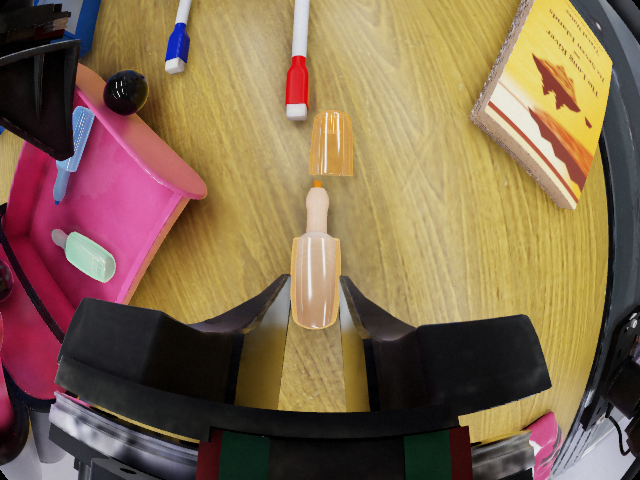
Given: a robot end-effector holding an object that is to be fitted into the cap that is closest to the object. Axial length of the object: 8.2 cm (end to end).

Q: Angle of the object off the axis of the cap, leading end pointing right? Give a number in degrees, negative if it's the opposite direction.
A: -1
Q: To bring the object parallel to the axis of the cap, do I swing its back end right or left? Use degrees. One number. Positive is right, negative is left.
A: -1
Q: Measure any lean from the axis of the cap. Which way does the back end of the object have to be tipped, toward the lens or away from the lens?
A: Away from the lens
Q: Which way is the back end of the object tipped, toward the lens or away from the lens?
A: Toward the lens
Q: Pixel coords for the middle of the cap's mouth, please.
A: [330, 174]
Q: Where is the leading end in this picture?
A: [317, 180]
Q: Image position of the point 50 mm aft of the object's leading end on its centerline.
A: [315, 269]
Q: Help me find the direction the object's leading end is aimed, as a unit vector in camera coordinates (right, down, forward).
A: [0.02, -0.99, 0.11]
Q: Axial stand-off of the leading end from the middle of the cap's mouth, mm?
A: 3.4 mm
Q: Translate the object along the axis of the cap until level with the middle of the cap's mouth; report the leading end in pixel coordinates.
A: [318, 174]
